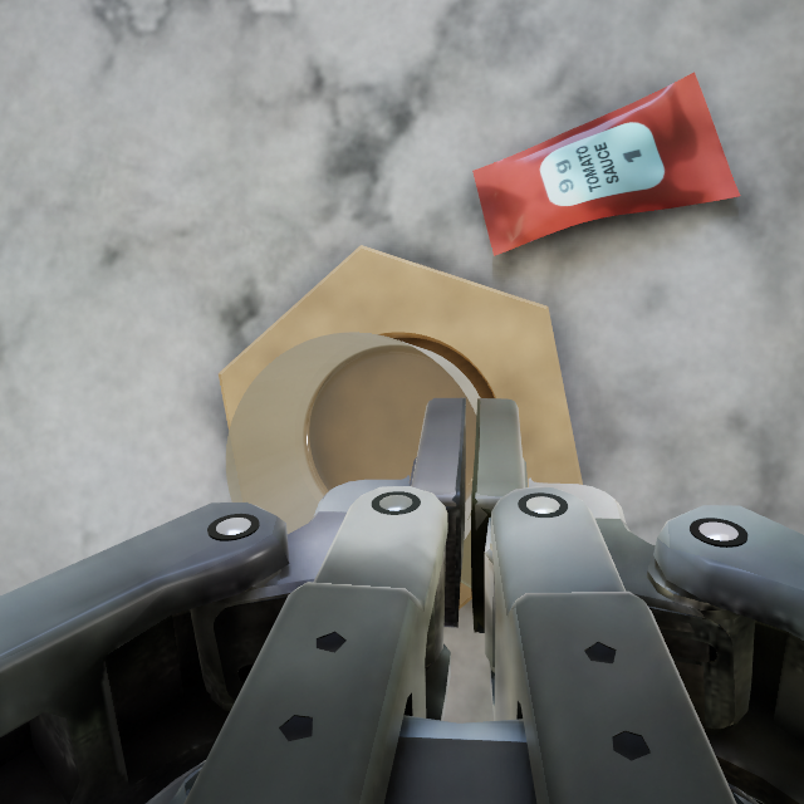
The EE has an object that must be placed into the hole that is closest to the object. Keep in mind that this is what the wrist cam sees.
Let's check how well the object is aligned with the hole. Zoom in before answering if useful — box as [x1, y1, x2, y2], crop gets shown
[200, 300, 540, 640]
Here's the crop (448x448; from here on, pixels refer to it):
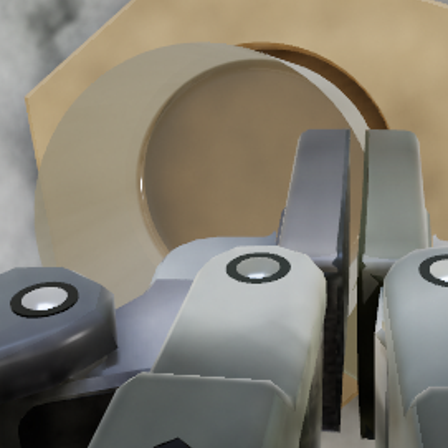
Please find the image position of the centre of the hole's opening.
[260, 180]
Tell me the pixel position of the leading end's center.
[258, 181]
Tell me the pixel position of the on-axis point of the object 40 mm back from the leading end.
[212, 210]
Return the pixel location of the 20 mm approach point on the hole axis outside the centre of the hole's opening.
[247, 187]
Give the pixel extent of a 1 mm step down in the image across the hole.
5.5
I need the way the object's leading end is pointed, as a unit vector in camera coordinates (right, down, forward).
[0.15, -0.05, 0.99]
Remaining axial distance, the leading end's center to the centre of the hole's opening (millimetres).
Hard to tell from nearly end-on: probably 0 to 19 mm. A look from the side would settle it.
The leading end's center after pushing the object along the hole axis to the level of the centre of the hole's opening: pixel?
[260, 180]
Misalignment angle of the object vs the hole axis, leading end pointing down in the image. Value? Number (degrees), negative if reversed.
-2
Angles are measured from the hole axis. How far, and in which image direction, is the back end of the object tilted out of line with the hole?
3° to the left
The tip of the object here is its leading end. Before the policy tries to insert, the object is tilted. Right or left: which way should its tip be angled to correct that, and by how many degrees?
Left, 3 degrees
